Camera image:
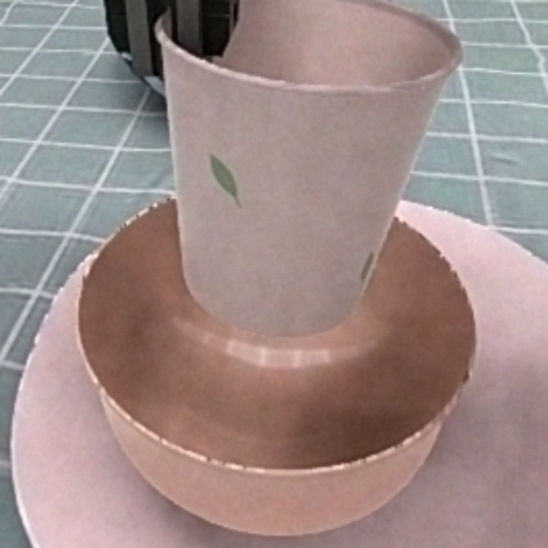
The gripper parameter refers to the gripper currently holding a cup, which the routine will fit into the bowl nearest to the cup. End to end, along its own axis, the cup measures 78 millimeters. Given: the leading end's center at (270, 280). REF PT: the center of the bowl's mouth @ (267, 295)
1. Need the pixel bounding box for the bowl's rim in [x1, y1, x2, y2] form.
[78, 182, 469, 468]

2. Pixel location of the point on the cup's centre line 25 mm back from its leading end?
(280, 208)

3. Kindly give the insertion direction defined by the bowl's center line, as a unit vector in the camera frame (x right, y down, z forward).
[0.07, 0.84, 0.54]

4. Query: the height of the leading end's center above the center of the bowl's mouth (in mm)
7

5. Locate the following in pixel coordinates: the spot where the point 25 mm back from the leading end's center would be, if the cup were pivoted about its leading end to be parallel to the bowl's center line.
(272, 213)

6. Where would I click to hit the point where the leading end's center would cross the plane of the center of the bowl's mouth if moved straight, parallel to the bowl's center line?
(270, 297)

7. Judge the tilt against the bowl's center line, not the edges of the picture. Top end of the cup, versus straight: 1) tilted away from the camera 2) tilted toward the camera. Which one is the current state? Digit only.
1

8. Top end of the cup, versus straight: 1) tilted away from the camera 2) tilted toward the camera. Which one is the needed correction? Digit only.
2

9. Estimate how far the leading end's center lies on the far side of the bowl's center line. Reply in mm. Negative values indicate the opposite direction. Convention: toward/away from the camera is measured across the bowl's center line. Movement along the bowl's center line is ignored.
-1

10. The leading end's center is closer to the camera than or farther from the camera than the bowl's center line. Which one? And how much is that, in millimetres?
1 mm closer
